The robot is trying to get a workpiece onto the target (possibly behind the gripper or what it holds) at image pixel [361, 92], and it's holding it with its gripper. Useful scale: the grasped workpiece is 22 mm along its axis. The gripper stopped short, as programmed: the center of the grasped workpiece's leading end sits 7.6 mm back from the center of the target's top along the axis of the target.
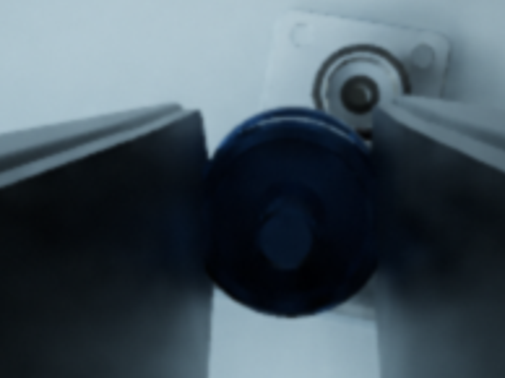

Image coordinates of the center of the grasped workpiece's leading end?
(292, 193)
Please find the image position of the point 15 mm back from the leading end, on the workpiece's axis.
(288, 221)
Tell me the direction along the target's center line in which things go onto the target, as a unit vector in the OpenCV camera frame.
[0.11, -0.01, 0.99]
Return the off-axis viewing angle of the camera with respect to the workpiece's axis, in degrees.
7°
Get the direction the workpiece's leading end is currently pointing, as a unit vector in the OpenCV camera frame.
[0.13, -0.10, 0.99]
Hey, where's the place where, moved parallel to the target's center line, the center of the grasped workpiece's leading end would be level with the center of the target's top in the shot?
(292, 191)
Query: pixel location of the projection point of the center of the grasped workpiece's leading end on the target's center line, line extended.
(368, 84)
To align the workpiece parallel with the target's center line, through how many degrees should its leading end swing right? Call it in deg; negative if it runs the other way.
-1
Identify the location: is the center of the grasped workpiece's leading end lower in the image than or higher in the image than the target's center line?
lower
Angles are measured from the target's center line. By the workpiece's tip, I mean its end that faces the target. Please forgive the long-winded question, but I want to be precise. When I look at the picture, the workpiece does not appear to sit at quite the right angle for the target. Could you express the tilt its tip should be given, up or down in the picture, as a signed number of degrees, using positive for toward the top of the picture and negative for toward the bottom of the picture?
-5°
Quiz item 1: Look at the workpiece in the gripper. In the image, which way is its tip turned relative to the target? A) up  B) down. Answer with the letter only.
A
